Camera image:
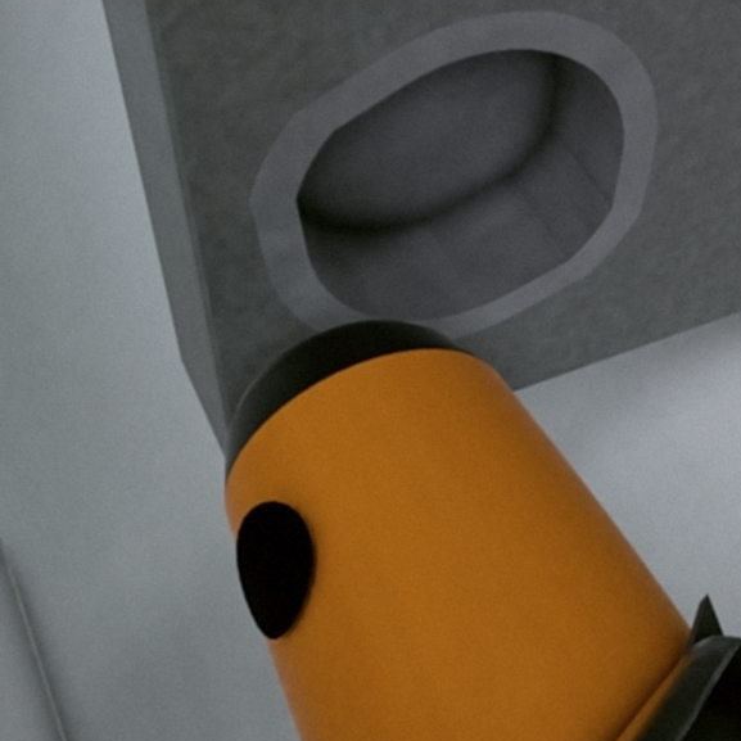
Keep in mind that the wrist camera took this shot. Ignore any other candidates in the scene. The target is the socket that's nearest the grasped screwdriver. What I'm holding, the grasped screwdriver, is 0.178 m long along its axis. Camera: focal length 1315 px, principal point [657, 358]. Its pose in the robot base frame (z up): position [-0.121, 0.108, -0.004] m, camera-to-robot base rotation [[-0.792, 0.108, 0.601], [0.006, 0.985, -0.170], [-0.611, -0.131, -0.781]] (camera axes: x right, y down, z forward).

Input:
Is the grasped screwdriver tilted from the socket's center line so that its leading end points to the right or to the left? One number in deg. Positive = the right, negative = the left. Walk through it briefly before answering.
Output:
Leading end at [341, 397]
20 mm back along its center line: [451, 601]
If it were straight, that would be at [449, 604]
The difference has a component of 3.3 px to the right
At about 14.73 px/mm, that's 3.3 / 14.73 = 0.2 mm
Its rear end leans asin(0.2 / 20) = 1° that way, so its leading end points to the left
Answer: -1
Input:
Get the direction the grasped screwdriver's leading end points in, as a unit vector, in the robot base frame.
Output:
[0.63, -0.77, 0.00]
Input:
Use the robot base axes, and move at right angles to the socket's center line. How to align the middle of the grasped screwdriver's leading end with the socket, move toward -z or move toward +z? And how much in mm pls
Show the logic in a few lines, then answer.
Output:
Move to the right ≈ 17.1 mm, along [-0.65, -0.52, -0.56]
Move away from the viewer ≈ -0.5 mm, along [0.44, 0.35, -0.83]
z: 17.1 × -0.56 + -0.5 × -0.83 = -9.2 mm
Answer: -z, 9.2 mm
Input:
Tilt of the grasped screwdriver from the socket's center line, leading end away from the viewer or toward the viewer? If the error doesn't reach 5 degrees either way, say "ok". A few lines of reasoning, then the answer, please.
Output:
If it were straight, the grasped screwdriver would be seen about 54° from end-on
It's seen about 53° from end-on
Its rear end leans 54 - 53 = 1° toward the viewer, so its leading end points away from the viewer
Answer: ok
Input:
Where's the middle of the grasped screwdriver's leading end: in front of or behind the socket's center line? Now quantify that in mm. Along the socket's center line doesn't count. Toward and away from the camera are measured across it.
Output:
Behind, 0.5 mm
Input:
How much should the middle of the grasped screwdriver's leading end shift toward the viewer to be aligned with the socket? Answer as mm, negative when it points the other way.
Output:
0.5
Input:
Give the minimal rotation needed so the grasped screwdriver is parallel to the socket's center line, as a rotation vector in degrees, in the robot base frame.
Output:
[0, 0, -1]
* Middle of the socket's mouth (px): [472, 195]
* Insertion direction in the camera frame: [-0.50, -0.70, 0.51]
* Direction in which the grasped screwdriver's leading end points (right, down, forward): [-0.50, -0.69, 0.52]
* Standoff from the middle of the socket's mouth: 10.9 mm
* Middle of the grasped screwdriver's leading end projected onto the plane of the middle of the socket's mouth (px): [290, 301]
